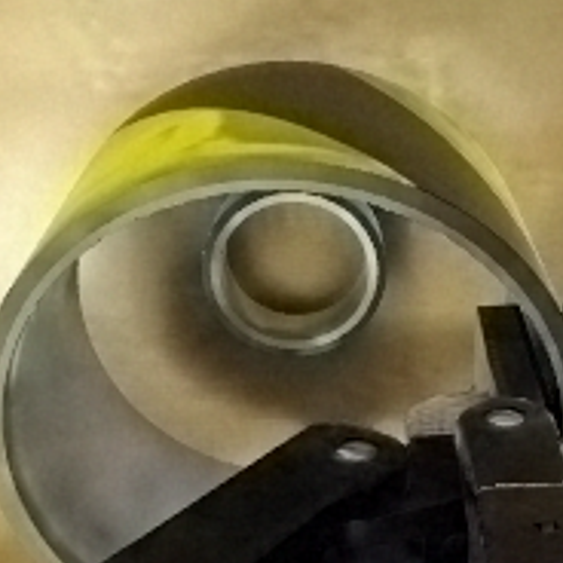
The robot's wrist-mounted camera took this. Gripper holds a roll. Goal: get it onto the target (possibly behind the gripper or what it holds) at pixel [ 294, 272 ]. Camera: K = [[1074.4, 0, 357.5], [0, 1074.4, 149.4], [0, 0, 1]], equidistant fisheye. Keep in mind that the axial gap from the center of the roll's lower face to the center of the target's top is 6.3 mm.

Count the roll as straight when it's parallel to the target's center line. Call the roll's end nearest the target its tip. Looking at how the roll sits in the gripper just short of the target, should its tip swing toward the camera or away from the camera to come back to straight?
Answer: Its tip should swing 3° away from the camera.
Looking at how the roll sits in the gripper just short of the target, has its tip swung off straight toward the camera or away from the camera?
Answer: Its tip has swung 3° toward the camera.
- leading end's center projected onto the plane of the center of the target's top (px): (292,281)
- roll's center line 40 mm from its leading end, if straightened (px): (283,398)
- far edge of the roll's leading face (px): (276,488)
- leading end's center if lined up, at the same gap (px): (293,285)
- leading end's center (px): (291,294)
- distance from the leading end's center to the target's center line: 1.8 mm
